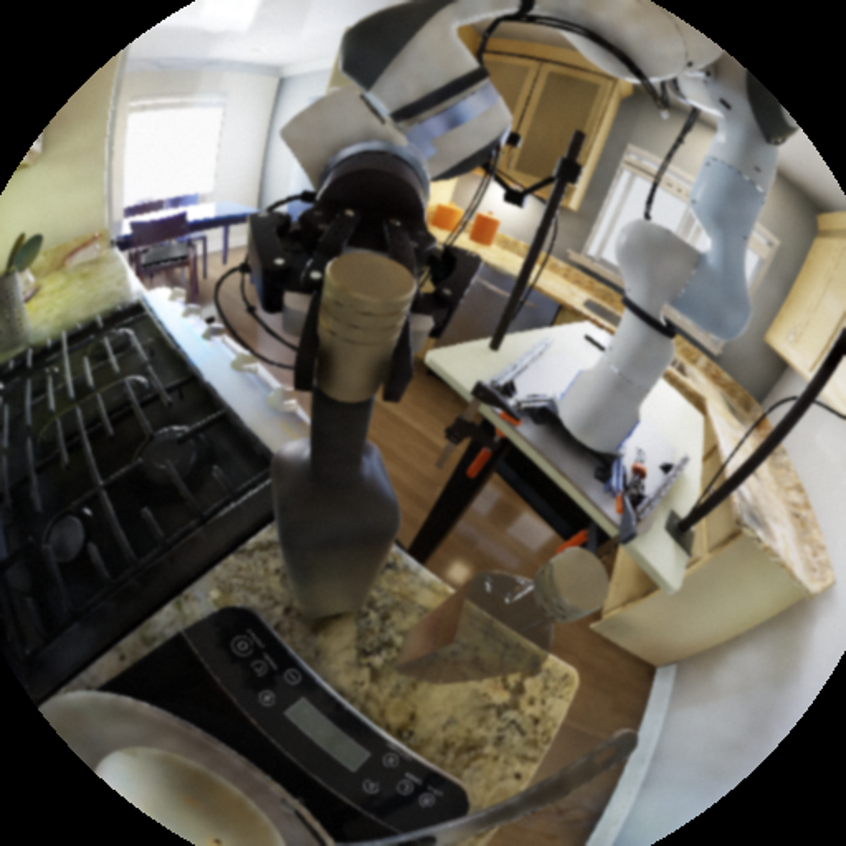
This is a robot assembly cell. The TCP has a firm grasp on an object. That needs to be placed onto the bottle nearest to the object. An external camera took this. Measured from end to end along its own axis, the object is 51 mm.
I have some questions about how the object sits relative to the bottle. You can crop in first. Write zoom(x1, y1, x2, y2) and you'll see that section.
zoom(220, 220, 480, 480)
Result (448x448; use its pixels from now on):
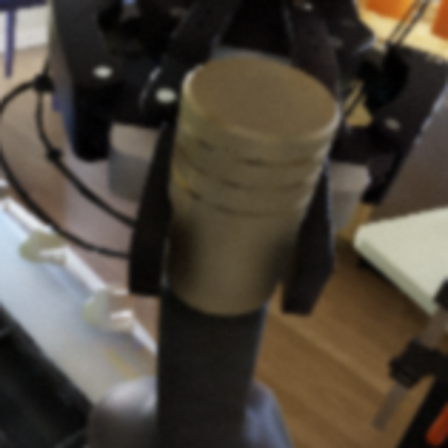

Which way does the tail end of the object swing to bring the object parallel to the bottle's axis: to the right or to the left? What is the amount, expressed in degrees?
2.4 degrees left

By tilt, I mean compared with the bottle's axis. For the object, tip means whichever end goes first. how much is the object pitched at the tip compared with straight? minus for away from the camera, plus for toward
-10.5°

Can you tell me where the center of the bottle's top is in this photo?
x=216, y=283

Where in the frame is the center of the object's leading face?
x=221, y=268

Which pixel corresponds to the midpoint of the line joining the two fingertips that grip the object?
x=226, y=282

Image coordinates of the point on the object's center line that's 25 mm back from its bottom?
x=238, y=192

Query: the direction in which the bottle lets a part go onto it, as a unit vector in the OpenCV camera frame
[-0.26, 0.70, 0.66]

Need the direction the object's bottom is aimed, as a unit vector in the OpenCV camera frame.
[-0.31, 0.56, 0.77]

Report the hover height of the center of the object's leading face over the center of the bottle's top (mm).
5

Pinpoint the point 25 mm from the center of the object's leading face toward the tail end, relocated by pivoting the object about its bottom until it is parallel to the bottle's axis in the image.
x=235, y=180

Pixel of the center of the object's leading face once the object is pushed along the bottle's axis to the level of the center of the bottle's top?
x=219, y=282

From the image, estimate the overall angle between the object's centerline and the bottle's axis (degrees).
10.7
